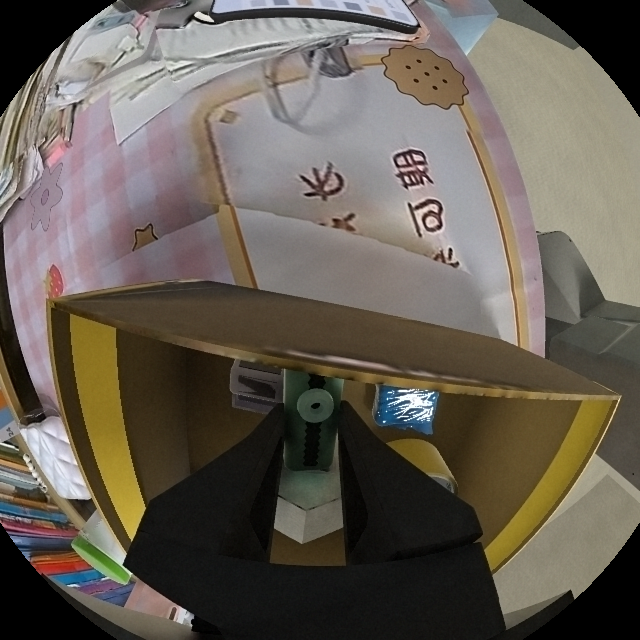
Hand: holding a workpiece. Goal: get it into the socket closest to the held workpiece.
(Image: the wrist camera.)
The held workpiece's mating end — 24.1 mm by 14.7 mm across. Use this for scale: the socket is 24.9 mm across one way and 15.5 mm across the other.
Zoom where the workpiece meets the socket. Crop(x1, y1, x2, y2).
crop(240, 340, 410, 510)
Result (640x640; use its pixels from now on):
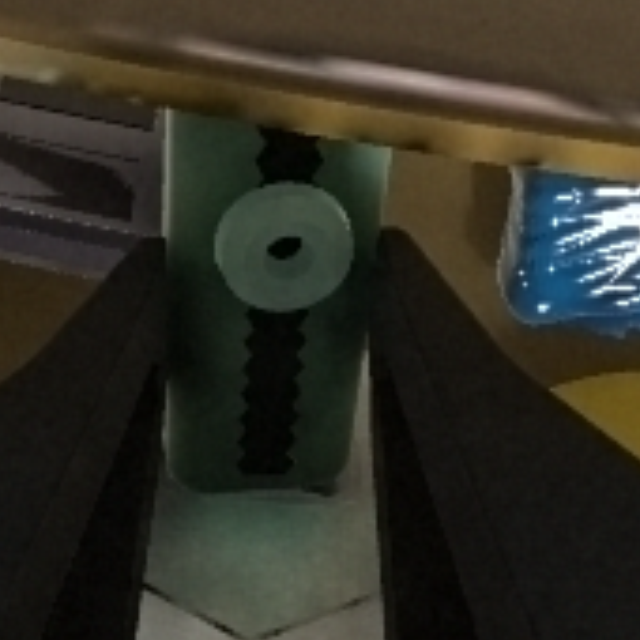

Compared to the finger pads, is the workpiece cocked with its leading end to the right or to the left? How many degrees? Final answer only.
2 degrees left

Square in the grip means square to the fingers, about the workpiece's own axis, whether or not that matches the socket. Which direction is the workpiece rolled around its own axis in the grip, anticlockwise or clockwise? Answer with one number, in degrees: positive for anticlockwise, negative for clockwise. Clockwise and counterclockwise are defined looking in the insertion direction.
11

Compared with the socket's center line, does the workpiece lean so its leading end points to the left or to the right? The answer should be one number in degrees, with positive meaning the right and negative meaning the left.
1

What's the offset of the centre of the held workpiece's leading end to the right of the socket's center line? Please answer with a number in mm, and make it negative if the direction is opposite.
-0.4

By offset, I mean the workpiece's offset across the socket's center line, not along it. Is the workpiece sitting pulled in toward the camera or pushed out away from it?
Pulled in toward the camera, 2.8 mm.

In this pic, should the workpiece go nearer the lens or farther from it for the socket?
Farther

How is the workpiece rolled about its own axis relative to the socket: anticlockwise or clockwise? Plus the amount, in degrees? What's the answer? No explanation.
11 degrees anticlockwise

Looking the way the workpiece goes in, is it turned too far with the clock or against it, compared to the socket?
Against it

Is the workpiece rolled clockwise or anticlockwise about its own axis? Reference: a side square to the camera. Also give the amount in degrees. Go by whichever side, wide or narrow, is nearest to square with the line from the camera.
12 degrees anticlockwise
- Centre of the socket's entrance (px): (257, 457)
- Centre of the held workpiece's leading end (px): (253, 468)
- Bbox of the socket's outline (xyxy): [164, 417, 348, 497]
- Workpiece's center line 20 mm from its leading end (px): (261, 352)
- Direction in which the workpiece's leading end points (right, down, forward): [-0.08, 0.98, 0.18]

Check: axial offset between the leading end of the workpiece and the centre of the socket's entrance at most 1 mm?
Yes
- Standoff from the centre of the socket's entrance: 0.3 mm
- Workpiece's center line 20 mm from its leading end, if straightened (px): (265, 354)
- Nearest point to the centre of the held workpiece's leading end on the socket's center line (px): (257, 455)
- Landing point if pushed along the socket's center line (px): (253, 470)
